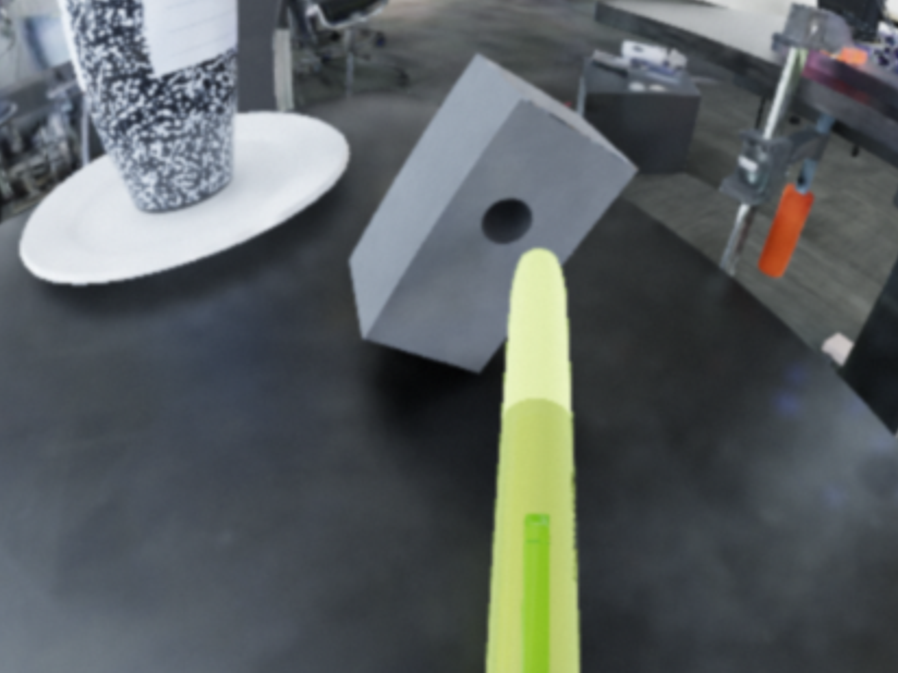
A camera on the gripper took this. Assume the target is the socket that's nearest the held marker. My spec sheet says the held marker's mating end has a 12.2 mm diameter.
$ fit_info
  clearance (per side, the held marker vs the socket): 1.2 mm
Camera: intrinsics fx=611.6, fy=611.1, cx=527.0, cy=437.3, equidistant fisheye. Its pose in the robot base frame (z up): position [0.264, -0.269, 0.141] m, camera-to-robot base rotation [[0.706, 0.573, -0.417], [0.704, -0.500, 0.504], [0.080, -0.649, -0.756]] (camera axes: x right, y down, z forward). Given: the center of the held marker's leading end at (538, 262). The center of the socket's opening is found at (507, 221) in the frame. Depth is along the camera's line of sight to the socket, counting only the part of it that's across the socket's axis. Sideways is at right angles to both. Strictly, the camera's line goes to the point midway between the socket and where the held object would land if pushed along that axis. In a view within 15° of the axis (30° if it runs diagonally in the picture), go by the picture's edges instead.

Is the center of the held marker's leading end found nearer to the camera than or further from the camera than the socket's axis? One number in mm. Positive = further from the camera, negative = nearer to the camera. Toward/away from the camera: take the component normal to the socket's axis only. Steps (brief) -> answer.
Leading end at (538, 262), socket at (507, 221)
Gap along the axis ≈ 28.2 mm
Pushed straight in, it lands at (506, 208)
Its miss has a component of 12.2 px nearer to the camera
Scale that way ≈ 2.99 px/mm
Offset = 12.2 / 2.99 = 4.1 mm
Answer: -4.1

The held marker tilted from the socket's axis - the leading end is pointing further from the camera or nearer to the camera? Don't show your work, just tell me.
Further

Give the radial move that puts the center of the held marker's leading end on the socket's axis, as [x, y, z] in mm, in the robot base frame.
[0.3, 0.5, -4.3]

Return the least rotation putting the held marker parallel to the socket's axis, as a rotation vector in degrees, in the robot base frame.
[0, 0, 19]

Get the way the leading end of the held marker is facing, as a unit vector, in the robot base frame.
[-0.69, 0.72, 0.01]

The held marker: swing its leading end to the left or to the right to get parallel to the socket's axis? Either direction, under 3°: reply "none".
Left
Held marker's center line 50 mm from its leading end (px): (536, 418)
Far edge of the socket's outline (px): (518, 239)
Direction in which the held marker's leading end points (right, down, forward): [0.02, -0.76, 0.65]
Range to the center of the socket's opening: 17.2 cm
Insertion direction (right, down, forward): [-0.30, -0.74, 0.60]
